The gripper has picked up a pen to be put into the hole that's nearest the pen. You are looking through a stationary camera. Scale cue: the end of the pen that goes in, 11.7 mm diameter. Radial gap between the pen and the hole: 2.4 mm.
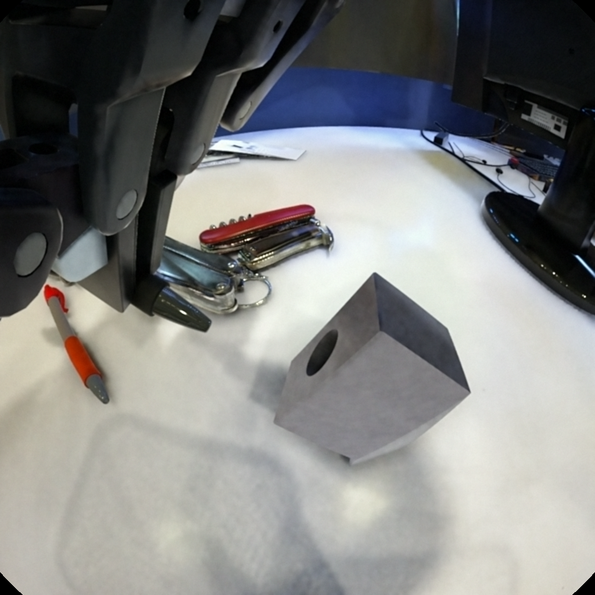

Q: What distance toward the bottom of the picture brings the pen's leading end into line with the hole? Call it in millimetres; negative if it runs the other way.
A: -11
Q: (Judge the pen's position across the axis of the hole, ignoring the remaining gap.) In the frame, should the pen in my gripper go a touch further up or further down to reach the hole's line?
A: up
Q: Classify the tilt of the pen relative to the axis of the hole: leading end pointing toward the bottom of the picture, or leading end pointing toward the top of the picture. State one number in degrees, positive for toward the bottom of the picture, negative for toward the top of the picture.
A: -4.5
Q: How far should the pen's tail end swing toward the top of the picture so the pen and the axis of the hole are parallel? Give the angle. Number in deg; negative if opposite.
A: 4.5
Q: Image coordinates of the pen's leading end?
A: [209, 327]
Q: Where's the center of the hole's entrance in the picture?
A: [321, 352]
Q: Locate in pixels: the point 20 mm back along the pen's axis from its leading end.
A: [152, 295]
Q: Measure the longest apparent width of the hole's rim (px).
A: 54 px
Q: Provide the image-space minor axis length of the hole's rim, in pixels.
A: 17 px
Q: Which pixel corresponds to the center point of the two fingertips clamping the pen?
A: [117, 274]
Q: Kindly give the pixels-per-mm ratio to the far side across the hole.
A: 1.1
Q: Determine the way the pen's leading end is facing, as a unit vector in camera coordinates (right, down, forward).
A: [0.87, 0.47, 0.15]
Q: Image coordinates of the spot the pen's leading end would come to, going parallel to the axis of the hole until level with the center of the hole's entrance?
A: [300, 382]
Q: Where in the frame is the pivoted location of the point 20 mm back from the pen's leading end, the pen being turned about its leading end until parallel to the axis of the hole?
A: [155, 290]
